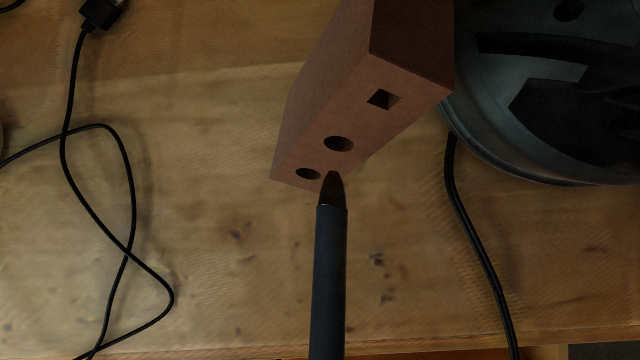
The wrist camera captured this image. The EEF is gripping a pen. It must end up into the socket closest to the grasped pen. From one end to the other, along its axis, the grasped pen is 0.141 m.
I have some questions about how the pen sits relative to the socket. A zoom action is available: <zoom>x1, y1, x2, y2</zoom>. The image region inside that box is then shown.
<zoom>250, 80, 480, 310</zoom>
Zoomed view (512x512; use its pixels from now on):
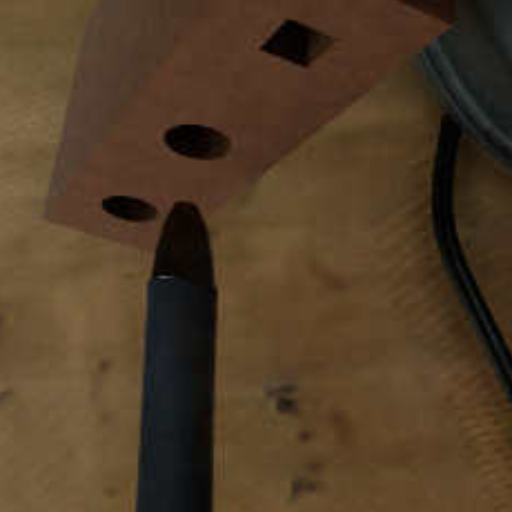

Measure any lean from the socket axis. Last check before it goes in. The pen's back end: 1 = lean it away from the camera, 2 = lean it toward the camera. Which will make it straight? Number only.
2

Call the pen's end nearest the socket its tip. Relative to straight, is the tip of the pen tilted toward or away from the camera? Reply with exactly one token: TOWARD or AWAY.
TOWARD

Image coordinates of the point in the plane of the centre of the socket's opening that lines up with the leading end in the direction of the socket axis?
[195, 133]

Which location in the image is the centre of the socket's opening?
[197, 142]

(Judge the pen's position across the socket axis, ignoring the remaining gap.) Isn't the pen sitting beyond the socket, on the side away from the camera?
No

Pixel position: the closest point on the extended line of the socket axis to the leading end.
[188, 210]

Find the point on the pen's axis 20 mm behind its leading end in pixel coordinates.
[180, 338]

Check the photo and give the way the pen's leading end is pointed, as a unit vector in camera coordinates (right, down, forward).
[0.05, -0.95, 0.31]

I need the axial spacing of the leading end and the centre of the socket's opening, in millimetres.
11.9

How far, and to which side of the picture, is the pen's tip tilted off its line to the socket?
6° to the left

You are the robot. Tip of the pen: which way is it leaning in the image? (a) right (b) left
b

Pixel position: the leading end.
[185, 202]
